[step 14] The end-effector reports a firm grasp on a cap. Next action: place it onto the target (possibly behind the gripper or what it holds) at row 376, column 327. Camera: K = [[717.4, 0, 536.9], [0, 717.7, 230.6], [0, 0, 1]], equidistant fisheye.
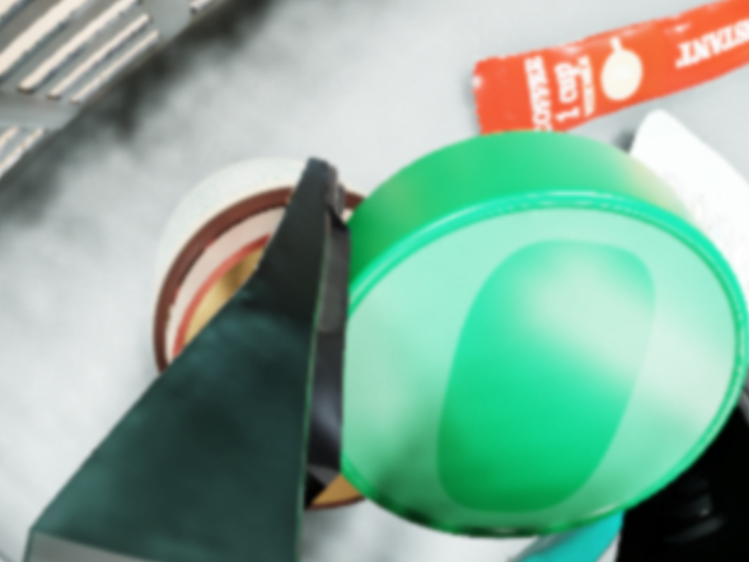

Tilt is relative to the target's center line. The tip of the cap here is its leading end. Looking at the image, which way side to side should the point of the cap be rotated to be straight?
Left
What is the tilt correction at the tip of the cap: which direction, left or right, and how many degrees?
Left, 17°
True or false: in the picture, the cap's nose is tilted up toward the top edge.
True
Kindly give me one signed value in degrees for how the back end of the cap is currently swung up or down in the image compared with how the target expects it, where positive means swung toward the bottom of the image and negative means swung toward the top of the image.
+15°
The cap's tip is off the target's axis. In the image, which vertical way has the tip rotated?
Up
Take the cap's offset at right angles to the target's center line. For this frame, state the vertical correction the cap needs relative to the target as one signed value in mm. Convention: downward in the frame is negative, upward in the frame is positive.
-13.8 mm
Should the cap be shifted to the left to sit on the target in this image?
Yes
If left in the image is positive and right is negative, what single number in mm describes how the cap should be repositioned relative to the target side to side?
+28.9 mm
